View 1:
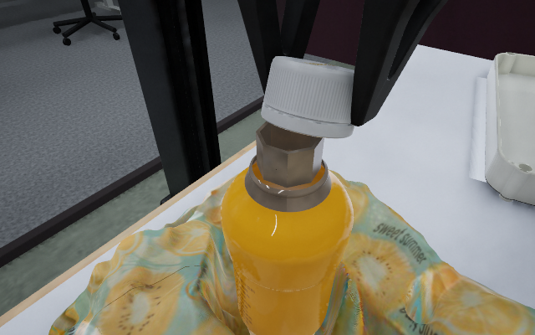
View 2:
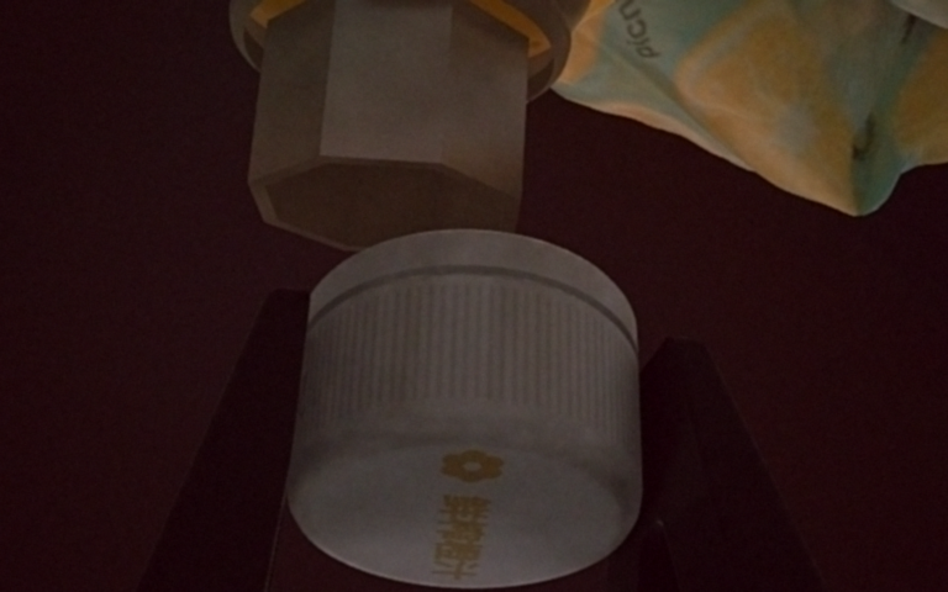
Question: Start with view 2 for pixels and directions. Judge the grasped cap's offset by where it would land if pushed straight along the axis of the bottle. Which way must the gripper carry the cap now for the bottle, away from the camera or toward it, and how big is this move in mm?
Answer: Toward the camera, 5.4 mm.
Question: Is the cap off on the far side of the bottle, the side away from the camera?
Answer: Yes
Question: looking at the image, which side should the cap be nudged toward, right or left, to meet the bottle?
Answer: left
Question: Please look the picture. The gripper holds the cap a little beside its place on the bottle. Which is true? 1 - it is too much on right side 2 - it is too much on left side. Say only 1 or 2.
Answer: 1
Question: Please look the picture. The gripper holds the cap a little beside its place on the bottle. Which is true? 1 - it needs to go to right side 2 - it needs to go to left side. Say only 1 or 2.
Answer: 2
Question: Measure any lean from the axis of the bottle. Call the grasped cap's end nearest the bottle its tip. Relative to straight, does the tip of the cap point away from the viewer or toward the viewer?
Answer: away
